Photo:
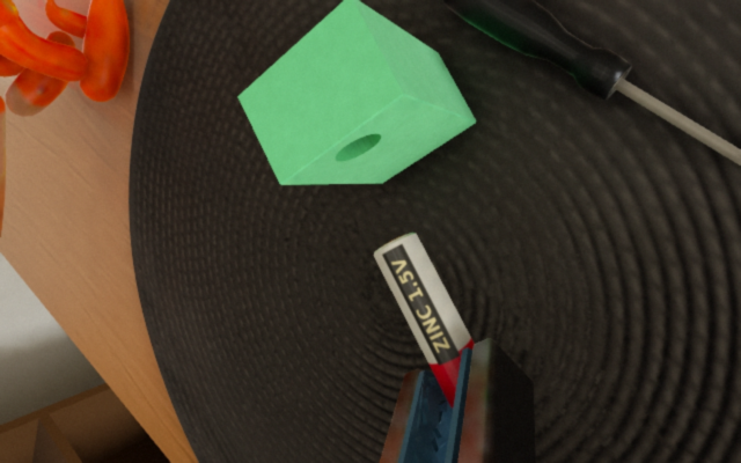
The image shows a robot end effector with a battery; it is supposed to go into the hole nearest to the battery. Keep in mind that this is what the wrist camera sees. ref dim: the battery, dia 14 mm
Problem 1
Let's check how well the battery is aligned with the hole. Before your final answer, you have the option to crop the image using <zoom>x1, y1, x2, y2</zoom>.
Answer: <zoom>250, 0, 620, 370</zoom>
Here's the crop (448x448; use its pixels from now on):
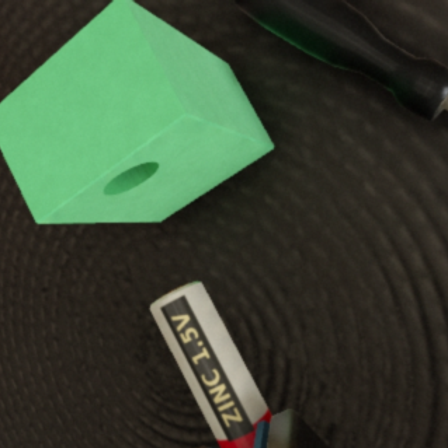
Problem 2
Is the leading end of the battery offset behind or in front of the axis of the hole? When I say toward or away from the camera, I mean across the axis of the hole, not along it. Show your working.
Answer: Leading end at x=173, y=292, hole at x=131, y=179
Gap along the axis ≈ 28.1 mm
Pushed straight in, it lands at x=122, y=191
Its miss has a component of 7.4 px away from the viewer
Scale that way ≈ 1.21 px/mm
Offset = 7.4 / 1.21 = 6.1 mm
So: behind
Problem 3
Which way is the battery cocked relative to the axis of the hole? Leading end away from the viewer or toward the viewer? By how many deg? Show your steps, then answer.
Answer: If it were straight, the battery would be seen about 84° from end-on
It's seen about 84° from end-on
Its tail end leans 84 - 84 = 0°
So: 0°
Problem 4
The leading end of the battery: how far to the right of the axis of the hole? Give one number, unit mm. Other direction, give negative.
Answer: -3.3
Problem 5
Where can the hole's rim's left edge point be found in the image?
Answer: x=103, y=193
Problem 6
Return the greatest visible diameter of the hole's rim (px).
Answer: 63 px
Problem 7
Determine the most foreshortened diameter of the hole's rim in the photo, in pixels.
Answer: 19 px
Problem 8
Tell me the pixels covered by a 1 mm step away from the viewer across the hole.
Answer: 1.3
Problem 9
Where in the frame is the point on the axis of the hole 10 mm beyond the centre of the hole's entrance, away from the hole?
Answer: x=149, y=215
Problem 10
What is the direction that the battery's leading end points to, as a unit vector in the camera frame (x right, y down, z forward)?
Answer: [-0.45, -0.88, 0.14]
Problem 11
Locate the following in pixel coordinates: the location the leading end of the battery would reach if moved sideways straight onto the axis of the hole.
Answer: x=184, y=283
